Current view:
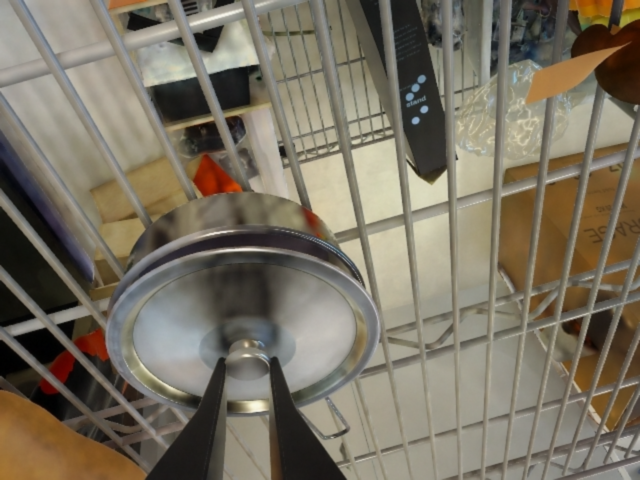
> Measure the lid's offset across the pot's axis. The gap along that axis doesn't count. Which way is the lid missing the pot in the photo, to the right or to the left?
It's missing it to the right.
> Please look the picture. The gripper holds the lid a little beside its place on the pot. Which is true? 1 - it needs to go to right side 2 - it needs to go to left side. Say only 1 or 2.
2
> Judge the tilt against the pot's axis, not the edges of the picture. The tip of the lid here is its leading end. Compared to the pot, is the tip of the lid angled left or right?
Right.
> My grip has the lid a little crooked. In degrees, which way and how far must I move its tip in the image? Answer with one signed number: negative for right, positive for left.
5°
